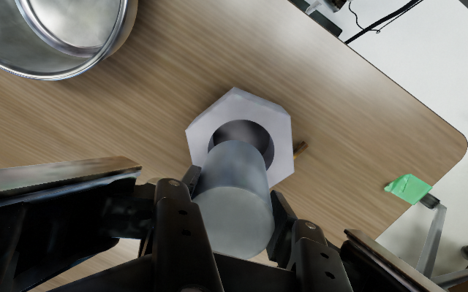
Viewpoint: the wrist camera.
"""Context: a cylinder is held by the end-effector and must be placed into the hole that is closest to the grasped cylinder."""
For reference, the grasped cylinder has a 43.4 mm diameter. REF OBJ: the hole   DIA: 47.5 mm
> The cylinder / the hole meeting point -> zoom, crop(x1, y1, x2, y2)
crop(150, 80, 340, 270)
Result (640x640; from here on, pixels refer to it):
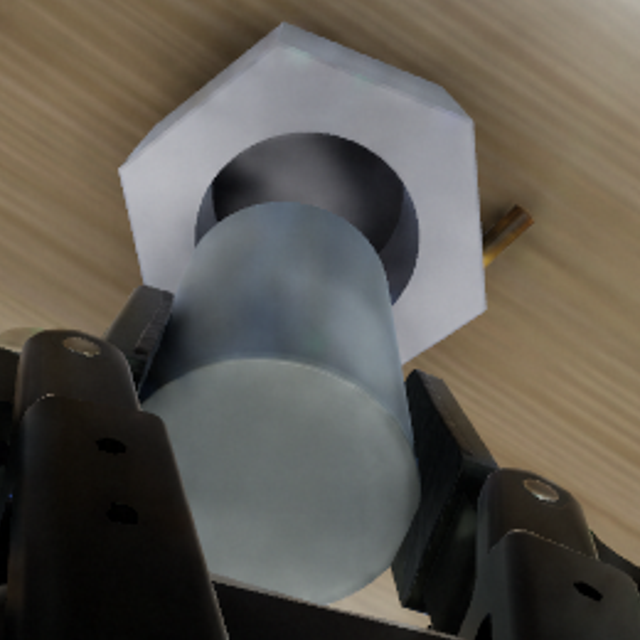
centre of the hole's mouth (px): (306, 242)
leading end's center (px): (285, 297)
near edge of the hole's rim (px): (312, 132)
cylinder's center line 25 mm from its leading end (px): (278, 358)
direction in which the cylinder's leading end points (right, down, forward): [0.05, -0.35, 0.93]
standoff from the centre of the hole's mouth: 4.2 mm
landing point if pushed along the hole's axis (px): (285, 289)
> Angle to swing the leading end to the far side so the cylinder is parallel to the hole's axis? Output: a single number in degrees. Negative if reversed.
1
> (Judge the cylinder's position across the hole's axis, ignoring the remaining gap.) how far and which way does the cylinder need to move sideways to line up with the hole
4.1 mm right
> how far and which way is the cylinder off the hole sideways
4.1 mm left
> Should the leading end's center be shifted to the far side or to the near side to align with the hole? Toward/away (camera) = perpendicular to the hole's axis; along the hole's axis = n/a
near side
